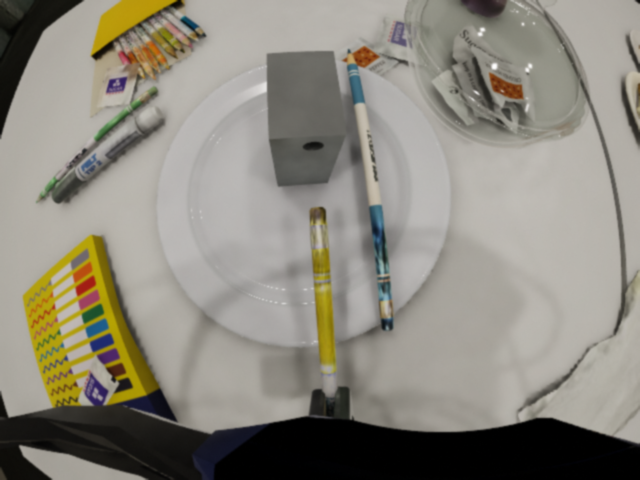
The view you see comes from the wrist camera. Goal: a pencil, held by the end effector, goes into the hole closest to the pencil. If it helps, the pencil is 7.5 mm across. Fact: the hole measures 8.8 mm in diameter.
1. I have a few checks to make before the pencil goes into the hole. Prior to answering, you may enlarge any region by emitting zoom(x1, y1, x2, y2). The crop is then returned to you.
zoom(210, 110, 410, 310)
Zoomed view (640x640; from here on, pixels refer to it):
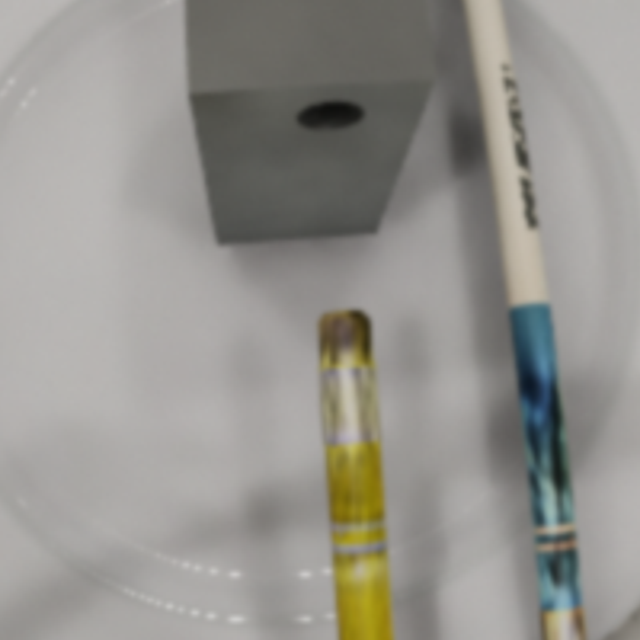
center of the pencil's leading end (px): [343, 312]
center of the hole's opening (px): [330, 116]
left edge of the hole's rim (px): [296, 119]
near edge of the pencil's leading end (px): [342, 310]
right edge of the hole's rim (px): [364, 113]
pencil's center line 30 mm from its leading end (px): [359, 542]
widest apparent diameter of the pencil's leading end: 53 px
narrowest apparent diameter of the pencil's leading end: 5 px
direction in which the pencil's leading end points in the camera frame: [-0.07, -1.00, -0.02]
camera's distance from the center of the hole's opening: 12.3 cm
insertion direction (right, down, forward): [-0.10, -0.99, 0.10]
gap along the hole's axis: 25 mm
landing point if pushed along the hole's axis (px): [326, 132]
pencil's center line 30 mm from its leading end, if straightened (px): [365, 545]
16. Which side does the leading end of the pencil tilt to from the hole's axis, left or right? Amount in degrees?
right, 2°
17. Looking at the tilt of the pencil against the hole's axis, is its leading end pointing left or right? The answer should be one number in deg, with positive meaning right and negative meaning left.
2
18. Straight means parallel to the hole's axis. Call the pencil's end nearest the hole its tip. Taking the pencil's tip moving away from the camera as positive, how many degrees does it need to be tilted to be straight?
6°
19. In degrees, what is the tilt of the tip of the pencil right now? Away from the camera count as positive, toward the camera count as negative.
-6°
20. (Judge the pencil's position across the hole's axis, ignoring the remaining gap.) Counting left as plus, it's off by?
1 mm
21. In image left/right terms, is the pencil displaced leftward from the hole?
Yes
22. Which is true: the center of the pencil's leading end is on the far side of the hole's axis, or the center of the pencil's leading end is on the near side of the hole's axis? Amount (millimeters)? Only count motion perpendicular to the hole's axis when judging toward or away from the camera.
far side, 5 mm
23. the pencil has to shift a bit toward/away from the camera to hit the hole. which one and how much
toward, 5 mm
